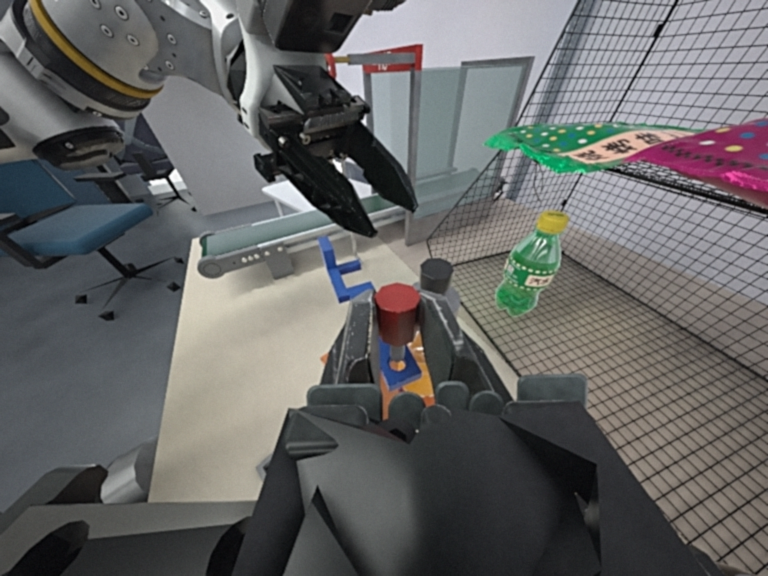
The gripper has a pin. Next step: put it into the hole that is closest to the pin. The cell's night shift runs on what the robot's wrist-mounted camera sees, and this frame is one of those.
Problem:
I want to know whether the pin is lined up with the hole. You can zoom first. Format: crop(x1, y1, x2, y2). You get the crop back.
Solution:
crop(350, 300, 450, 400)
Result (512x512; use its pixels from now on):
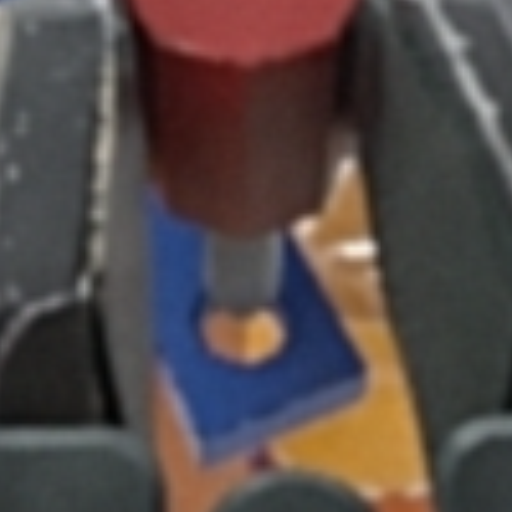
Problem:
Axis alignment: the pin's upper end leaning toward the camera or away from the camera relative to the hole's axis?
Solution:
Away
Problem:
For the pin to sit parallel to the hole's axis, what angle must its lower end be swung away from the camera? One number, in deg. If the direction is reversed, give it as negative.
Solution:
+5
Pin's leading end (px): (241, 304)
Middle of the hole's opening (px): (243, 316)
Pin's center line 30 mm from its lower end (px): (242, 90)
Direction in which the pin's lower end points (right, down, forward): [0.03, 0.78, 0.62]
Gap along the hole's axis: 2.5 mm
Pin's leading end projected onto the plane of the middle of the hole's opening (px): (241, 317)
